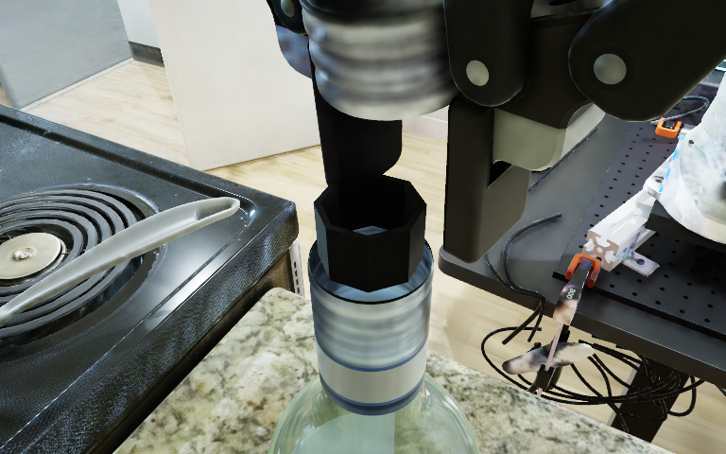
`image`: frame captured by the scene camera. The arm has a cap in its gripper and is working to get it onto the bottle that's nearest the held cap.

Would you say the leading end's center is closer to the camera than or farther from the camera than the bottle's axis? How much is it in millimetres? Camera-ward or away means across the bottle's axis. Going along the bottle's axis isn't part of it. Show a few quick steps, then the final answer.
Leading end at (396, 74), bottle at (370, 203)
Gap along the axis ≈ 28.7 mm
Pushed straight on, it lands at (394, 200)
Its miss has a component of 3.3 px farther from the camera
Scale that way ≈ 2.77 px/mm
Offset = 3.3 / 2.77 = 1.2 mm
=> farther, 1.2 mm
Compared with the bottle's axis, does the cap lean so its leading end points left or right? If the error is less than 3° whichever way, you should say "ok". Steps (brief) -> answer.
Leading end at (396, 74)
10 mm back along its center line: (392, 22)
If it were straight, that would be at (398, 19)
The difference has a component of 6.2 px left
At about 5.83 px/mm, that's 6.2 / 5.83 = 1.1 mm
Its top leans asin(1.1 / 10) = 6° that way, so its leading end points right
=> right
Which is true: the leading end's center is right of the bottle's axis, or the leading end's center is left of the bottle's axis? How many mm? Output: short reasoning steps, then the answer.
Leading end at (396, 74), bottle at (370, 203)
Gap along the axis ≈ 28.7 mm
Pushed straight on, it lands at (394, 200)
Its miss has a component of 24.2 px right
Scale that way ≈ 4.64 px/mm
Offset = 24.2 / 4.64 = 5.2 mm
=> right, 5.2 mm
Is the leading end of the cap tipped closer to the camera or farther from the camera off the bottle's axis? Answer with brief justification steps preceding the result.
If it were straight, the cap would be seen about 66° from end-on
It's seen about 59° from end-on
Its top leans 66 - 59 = 7° closer to the camera, so its leading end points farther from the camera
=> farther
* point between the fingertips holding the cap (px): (422, 198)
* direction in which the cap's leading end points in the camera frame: [0.13, 0.69, 0.72]
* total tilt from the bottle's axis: 9°
